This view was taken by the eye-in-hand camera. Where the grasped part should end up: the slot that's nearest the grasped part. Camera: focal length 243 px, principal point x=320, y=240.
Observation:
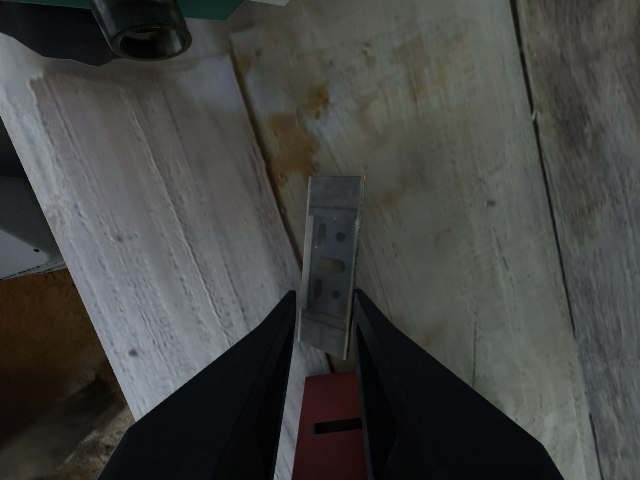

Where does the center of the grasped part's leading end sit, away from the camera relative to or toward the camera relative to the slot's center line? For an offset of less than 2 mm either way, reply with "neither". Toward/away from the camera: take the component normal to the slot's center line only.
away
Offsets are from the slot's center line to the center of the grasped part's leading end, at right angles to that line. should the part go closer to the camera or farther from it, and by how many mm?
closer to the camera, 11.7 mm
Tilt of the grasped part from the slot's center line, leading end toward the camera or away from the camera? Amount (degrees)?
away, 1.3°
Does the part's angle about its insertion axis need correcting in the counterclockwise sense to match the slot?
Yes.
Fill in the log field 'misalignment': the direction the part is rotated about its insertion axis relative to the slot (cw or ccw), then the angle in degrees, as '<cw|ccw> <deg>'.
cw 27.7
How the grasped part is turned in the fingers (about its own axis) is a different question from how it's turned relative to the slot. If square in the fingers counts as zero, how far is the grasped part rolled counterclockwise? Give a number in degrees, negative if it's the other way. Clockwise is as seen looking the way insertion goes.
-29.1
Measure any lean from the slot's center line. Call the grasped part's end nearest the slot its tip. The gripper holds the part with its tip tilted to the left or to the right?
The tip is tilted to the left.
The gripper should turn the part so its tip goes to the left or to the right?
So the tip goes to the right.
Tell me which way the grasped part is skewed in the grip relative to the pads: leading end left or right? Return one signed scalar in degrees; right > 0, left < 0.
-2.7
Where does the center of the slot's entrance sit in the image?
x=345, y=424
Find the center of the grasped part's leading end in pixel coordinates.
x=321, y=348
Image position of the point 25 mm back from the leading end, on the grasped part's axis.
x=326, y=299
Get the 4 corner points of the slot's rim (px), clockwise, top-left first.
x=314, y=423, x=377, y=415, x=379, y=426, x=313, y=434
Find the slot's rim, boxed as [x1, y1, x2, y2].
[313, 415, 379, 434]
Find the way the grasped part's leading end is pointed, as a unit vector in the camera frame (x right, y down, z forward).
[-0.08, 0.99, 0.13]
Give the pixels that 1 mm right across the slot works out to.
2.2
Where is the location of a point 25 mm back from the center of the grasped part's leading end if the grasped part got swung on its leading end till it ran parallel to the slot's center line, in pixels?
x=312, y=300
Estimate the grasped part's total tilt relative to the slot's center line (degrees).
14.3°
